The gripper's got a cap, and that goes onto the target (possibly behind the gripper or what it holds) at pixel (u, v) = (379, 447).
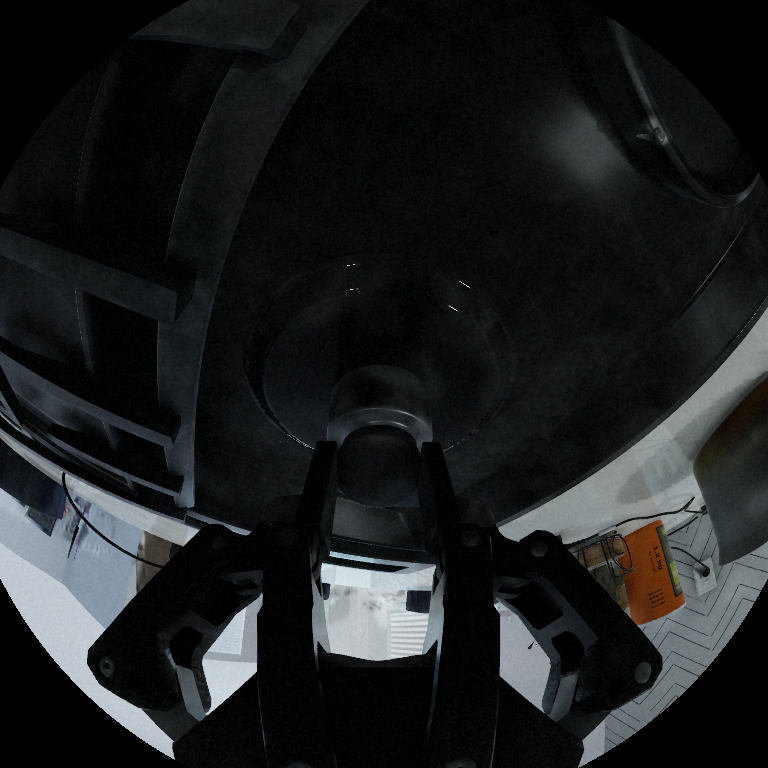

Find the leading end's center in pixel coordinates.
x=378, y=466
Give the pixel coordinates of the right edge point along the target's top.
x=418, y=447
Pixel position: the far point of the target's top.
x=379, y=467
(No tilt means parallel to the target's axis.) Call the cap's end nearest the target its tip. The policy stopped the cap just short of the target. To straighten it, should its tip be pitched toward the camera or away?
Its tip should be pitched toward the camera.
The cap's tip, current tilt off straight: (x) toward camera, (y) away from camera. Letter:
y
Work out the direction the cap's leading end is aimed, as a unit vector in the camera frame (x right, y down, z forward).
[-0.01, -0.30, 0.96]
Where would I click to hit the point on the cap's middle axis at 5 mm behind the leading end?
x=378, y=473
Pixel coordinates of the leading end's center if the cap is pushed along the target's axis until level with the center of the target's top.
x=378, y=447
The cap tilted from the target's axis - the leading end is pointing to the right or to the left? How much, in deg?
0°
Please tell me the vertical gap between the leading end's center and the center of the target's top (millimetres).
9.1
